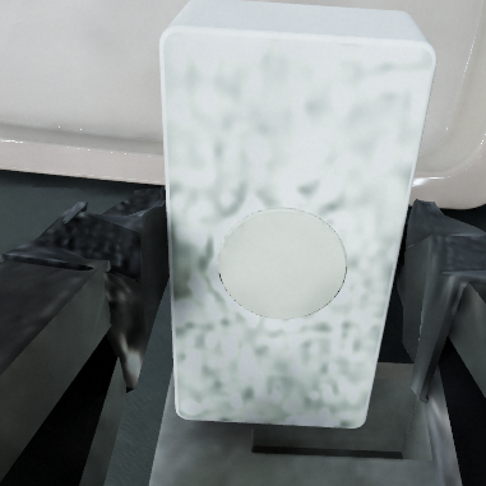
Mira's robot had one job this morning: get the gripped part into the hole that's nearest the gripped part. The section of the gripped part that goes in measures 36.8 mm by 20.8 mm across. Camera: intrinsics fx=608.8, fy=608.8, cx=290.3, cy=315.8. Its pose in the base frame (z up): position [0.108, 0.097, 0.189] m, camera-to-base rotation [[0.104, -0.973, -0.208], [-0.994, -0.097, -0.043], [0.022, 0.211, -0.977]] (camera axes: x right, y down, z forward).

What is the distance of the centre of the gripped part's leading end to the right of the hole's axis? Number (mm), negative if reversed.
-15
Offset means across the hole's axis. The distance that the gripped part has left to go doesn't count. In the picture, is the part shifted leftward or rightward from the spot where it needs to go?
It's shifted leftward.
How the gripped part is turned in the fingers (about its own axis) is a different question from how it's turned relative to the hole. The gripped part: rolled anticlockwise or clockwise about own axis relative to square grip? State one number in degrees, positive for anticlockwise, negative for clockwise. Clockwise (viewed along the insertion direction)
0
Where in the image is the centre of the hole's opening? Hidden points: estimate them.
[343, 414]
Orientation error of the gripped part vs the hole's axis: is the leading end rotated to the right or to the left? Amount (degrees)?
1 degree right
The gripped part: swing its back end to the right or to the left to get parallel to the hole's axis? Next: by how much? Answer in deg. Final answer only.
1 degree right
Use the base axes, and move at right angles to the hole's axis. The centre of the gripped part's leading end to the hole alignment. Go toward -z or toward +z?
+z
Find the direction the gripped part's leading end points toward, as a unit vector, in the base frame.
[-0.91, -0.04, -0.41]
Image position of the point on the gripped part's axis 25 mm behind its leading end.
[278, 289]
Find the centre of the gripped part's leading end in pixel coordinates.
[272, 388]
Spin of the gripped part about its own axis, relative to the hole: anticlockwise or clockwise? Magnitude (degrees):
1 degree clockwise
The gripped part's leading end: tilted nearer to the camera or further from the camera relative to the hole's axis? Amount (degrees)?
4 degrees nearer
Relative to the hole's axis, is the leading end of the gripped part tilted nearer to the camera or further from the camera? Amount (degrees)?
4 degrees nearer
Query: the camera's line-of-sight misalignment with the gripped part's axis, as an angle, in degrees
47
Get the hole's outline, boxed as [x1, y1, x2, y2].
[250, 372, 442, 461]
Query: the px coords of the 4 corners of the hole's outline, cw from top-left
[255, 372], [424, 380], [442, 461], [250, 452]
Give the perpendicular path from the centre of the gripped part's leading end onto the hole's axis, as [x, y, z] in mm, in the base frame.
[-1.1, -15.0, 3.0]
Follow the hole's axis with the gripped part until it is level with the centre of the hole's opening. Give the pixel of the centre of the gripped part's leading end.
[271, 397]
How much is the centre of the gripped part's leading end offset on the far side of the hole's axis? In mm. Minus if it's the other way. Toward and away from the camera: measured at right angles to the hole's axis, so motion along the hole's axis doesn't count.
2
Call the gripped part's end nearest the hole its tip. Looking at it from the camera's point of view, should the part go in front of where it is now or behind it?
front
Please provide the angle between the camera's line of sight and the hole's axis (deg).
41
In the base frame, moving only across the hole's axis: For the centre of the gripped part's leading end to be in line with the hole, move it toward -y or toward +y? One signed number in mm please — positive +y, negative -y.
-15
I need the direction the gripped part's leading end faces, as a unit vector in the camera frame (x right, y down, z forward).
[-0.06, 0.80, 0.60]
